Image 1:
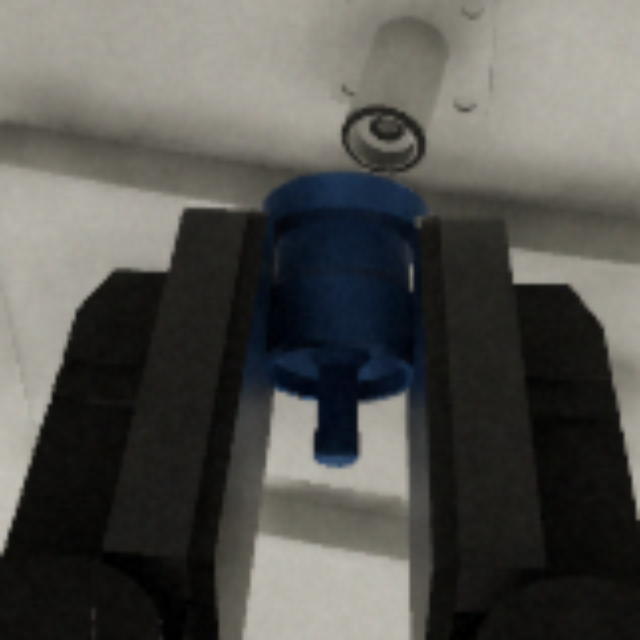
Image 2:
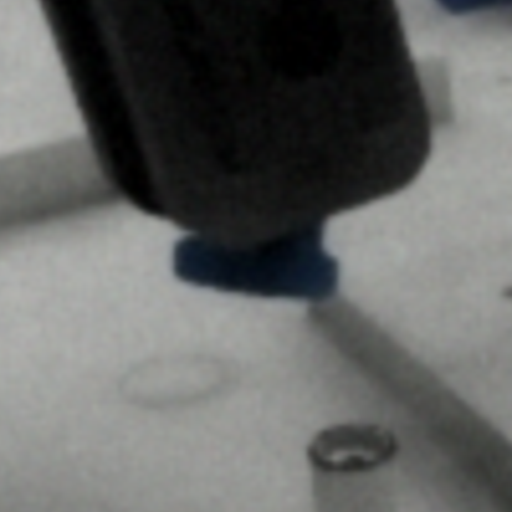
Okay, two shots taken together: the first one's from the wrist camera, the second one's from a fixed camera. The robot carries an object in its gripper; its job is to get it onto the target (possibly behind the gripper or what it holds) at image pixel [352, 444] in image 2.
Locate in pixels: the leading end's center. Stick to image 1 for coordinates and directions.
(345, 210)
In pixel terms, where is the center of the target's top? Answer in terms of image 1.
(382, 143)
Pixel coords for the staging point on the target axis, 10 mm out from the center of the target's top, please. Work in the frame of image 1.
(361, 212)
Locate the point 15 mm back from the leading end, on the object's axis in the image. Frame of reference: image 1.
(338, 375)
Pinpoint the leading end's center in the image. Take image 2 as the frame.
(253, 286)
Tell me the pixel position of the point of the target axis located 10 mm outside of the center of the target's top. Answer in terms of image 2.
(342, 346)
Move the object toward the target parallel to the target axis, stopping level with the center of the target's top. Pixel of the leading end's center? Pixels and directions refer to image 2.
(277, 464)
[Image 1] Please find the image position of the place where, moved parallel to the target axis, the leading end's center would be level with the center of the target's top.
(385, 82)
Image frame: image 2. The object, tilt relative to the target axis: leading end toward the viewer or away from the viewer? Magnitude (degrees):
toward, 15.7°
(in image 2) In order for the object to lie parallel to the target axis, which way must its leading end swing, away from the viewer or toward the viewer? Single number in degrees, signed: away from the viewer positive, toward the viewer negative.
+15.7
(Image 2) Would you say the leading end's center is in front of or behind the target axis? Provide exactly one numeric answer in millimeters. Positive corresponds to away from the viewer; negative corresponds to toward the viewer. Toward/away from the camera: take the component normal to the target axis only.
-2.4
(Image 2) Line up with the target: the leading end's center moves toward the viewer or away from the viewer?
away
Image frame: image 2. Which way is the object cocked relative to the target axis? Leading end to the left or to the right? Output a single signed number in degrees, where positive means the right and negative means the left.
-14.1
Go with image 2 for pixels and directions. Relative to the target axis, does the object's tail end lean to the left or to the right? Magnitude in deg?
right, 14.1°
